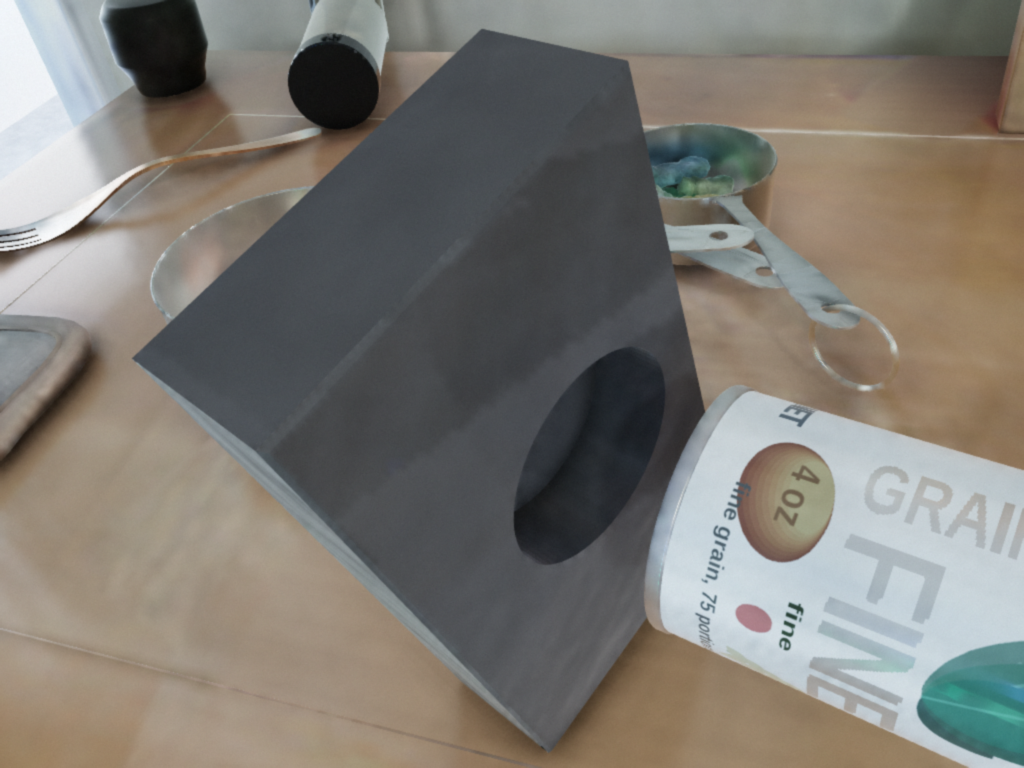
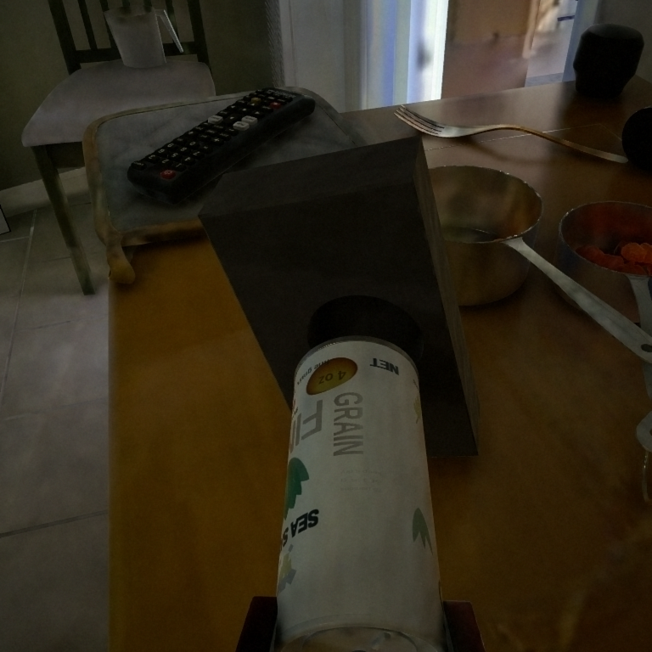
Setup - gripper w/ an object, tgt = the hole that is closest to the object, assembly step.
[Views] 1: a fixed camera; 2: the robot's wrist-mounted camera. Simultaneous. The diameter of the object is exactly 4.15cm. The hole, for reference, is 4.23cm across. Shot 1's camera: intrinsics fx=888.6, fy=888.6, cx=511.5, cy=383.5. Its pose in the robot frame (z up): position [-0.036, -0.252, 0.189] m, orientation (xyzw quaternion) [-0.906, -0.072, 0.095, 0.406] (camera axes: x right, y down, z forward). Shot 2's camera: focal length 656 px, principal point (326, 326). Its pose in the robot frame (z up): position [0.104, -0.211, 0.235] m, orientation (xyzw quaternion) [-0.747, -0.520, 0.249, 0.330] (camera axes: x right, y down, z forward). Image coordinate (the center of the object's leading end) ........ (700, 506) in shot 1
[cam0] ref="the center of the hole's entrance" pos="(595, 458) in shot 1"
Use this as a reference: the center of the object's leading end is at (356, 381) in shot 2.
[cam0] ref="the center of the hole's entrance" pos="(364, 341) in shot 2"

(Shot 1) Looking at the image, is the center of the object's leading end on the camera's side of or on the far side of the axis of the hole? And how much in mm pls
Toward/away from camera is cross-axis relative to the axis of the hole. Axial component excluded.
camera's side, 1 mm
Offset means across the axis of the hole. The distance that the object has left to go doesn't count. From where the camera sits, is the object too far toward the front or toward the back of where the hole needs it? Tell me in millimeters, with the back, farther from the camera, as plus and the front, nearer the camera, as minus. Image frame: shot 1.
-1 mm
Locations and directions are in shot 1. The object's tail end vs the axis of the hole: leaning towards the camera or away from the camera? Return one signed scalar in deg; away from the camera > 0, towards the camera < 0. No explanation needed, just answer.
5
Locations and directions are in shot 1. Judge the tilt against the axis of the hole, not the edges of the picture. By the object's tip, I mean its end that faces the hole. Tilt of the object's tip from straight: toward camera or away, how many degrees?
Toward, 5°
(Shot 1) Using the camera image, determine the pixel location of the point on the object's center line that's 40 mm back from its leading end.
(966, 604)
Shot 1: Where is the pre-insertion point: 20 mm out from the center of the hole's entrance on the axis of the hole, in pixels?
(690, 510)
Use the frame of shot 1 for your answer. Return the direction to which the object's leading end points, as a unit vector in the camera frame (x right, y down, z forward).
[-0.83, -0.28, 0.48]
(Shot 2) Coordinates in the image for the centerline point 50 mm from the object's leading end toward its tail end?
(357, 510)
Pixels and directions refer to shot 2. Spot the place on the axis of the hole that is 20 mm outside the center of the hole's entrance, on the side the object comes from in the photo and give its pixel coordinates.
(355, 381)
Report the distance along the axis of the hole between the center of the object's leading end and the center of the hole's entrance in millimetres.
22 mm
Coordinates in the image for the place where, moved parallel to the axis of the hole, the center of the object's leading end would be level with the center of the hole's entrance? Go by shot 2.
(365, 338)
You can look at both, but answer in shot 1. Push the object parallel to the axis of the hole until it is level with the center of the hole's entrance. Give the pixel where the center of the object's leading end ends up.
(596, 449)
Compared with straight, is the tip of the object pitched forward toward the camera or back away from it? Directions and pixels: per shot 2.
The tip is pitched back away from the camera.
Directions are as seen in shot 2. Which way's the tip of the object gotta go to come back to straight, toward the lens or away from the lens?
Toward
